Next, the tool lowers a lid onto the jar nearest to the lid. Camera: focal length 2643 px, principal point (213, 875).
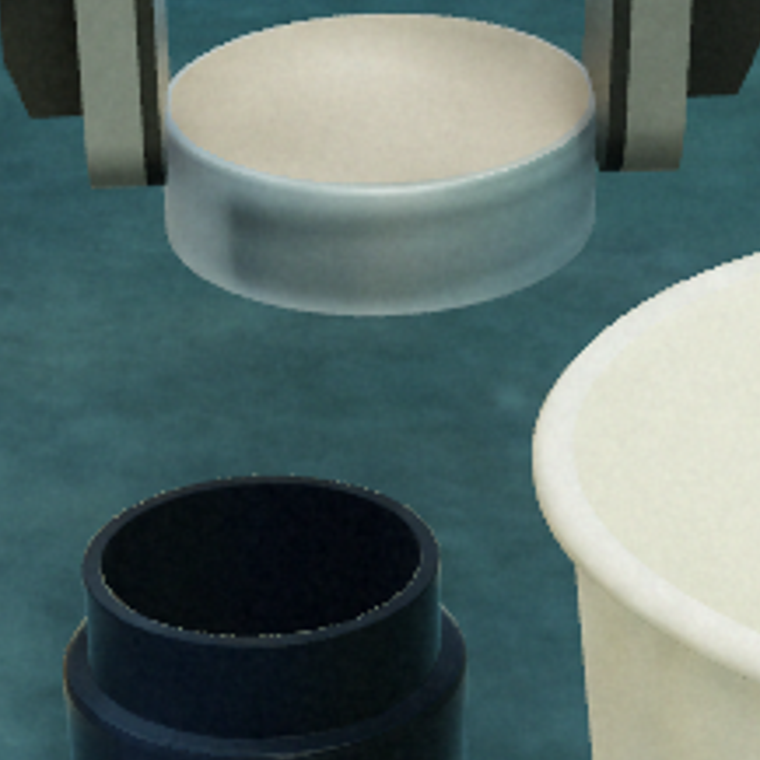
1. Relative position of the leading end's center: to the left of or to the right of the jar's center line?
right
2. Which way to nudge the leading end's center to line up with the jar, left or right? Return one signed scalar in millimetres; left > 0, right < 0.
12.4
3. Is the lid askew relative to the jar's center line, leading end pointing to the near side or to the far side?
far side
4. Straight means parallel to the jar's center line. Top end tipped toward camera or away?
toward
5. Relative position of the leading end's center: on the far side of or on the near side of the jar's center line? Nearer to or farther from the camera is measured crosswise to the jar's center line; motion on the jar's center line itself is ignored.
far side
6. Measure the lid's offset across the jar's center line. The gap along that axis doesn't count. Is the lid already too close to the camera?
No
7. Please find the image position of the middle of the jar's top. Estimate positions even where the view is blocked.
(260, 555)
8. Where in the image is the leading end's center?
(379, 217)
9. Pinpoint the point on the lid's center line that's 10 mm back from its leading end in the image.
(378, 115)
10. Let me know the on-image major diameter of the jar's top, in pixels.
358 px
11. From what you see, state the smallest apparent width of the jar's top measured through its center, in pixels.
170 px
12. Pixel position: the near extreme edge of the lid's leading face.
(386, 316)
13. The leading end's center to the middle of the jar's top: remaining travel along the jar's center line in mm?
33.7 mm
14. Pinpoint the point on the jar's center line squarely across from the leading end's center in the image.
(247, 234)
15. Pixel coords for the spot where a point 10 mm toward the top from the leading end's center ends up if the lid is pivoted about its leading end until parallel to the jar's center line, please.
(378, 113)
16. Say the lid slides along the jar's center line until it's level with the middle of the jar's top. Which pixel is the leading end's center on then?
(382, 537)
